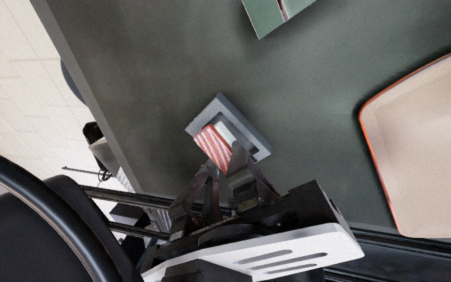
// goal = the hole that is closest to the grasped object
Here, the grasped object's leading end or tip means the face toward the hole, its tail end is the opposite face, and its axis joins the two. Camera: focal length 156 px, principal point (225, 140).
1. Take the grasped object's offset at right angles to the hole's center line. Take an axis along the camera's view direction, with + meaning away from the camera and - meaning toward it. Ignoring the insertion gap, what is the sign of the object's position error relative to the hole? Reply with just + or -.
+

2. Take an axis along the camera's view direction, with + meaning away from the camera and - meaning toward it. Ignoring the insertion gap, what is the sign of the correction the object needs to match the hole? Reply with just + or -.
-

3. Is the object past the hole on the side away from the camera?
Yes

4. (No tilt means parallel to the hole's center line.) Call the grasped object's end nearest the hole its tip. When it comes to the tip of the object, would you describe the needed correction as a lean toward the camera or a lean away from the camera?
Toward

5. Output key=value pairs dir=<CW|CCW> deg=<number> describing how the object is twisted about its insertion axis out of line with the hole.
dir=CW deg=4

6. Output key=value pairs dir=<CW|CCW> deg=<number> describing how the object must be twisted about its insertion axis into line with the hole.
dir=CCW deg=4
